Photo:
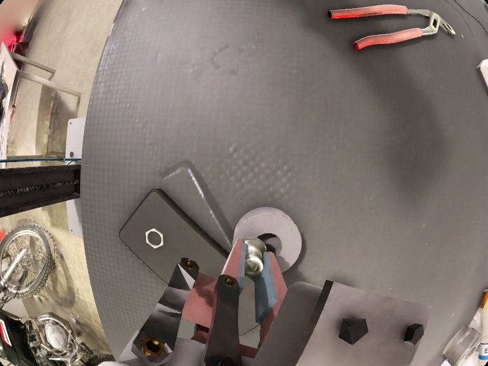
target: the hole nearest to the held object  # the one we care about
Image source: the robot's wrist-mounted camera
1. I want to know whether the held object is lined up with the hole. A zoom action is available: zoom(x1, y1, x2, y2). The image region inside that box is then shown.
zoom(190, 200, 300, 310)
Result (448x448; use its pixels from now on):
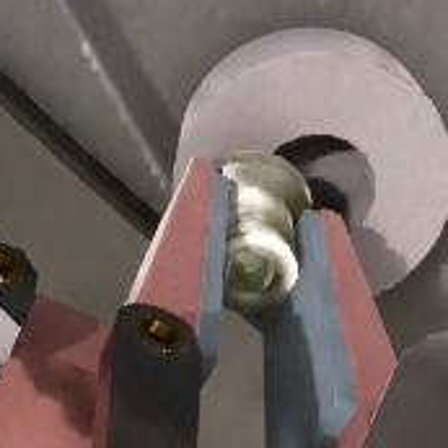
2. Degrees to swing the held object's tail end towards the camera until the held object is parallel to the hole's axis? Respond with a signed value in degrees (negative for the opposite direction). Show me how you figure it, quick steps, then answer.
If it were straight, the held object would be seen about 24° from end-on
It's seen about 25° from end-on
Its tail end leans 25 - 24 = 1° farther from the camera, so its leading end points closer to the camera
Answer: +1
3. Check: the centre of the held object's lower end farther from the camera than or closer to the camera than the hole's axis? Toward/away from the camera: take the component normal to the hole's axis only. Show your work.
Leading end at (249, 205), hole at (316, 190)
Gap along the axis ≈ 8.9 mm
Pushed straight in, it lands at (248, 188)
Its miss has a component of 11.0 px closer to the camera
Scale that way ≈ 4.41 px/mm
Offset = 11.0 / 4.41 = 2.5 mm
Answer: closer
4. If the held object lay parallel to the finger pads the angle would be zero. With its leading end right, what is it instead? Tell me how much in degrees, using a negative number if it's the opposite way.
0
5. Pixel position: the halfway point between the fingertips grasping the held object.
(245, 239)
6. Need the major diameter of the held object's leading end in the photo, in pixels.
123 px
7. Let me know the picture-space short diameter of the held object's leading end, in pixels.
108 px
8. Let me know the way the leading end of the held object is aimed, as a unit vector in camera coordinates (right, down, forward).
[0.03, -0.10, 0.99]
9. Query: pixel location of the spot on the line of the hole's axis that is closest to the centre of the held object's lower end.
(320, 207)
